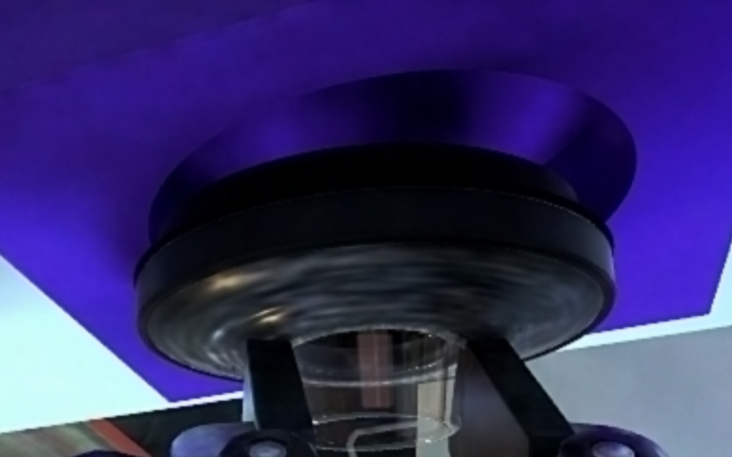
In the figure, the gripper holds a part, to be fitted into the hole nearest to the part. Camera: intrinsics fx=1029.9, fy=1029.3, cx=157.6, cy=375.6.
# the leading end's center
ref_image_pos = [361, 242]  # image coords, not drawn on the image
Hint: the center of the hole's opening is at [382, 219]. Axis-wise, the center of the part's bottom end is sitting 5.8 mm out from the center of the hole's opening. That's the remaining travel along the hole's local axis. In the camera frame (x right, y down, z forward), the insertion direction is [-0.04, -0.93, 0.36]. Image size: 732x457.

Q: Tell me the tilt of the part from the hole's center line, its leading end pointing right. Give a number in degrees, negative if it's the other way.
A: 4

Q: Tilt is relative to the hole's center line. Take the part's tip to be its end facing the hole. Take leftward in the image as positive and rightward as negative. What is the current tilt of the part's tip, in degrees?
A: -4°

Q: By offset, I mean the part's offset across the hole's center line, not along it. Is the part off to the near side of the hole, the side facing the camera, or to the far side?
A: near

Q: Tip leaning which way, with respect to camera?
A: Toward the camera.
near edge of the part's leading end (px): [344, 146]
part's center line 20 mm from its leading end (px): [367, 354]
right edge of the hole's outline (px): [633, 179]
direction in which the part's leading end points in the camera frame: [0.00, -0.96, 0.27]
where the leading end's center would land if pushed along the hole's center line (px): [357, 212]
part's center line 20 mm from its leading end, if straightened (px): [375, 350]
